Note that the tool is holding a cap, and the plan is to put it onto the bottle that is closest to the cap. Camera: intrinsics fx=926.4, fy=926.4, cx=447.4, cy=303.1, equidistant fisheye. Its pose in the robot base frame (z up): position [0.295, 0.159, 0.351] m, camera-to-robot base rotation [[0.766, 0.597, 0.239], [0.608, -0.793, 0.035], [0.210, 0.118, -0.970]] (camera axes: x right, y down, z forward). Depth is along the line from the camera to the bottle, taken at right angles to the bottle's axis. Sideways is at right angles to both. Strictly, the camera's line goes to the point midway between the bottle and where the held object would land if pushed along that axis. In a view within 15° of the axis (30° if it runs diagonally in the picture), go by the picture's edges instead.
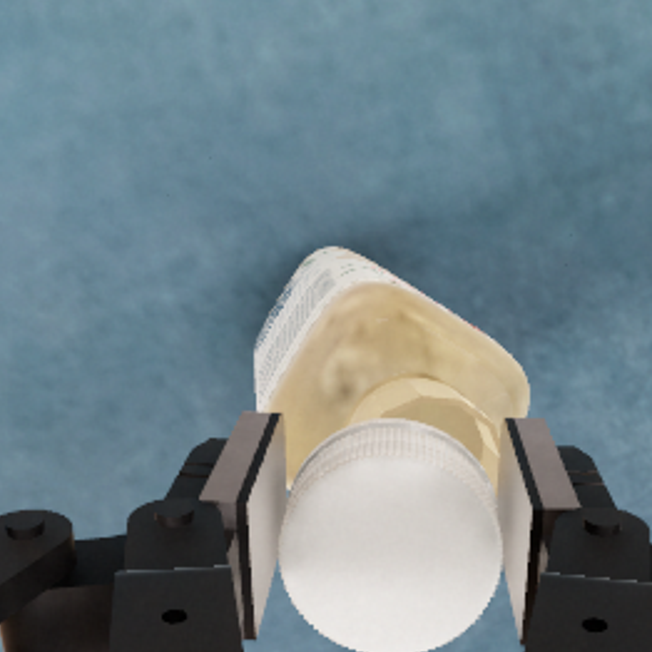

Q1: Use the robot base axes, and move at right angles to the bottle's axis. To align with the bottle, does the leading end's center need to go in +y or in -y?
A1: +y
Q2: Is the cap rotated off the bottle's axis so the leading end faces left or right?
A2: Right
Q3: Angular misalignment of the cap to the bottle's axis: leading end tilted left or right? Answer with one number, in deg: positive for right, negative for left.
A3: 8
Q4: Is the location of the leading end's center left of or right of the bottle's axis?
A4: Left
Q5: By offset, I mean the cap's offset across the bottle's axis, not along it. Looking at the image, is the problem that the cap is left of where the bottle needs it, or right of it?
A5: It's left of it.
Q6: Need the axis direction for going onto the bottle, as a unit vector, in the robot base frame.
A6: [0.00, 0.00, -1.00]
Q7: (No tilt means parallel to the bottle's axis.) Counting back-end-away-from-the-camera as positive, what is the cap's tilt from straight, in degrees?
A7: -4 degrees
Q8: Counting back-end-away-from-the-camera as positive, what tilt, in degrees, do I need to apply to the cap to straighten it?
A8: 4 degrees
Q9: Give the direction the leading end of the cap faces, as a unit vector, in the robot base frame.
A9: [0.13, 0.10, -0.99]
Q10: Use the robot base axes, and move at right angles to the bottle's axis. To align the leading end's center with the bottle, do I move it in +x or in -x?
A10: +x
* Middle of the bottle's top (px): (431, 471)
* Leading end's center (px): (391, 520)
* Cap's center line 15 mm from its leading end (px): (390, 551)
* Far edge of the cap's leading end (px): (439, 605)
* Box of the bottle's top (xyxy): [353, 396, 505, 544]
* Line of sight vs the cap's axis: 20 degrees
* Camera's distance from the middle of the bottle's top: 19.1 cm
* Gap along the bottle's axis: 23.9 mm
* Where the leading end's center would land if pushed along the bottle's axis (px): (373, 480)
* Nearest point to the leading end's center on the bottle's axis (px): (457, 510)
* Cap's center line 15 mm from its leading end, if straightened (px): (405, 551)
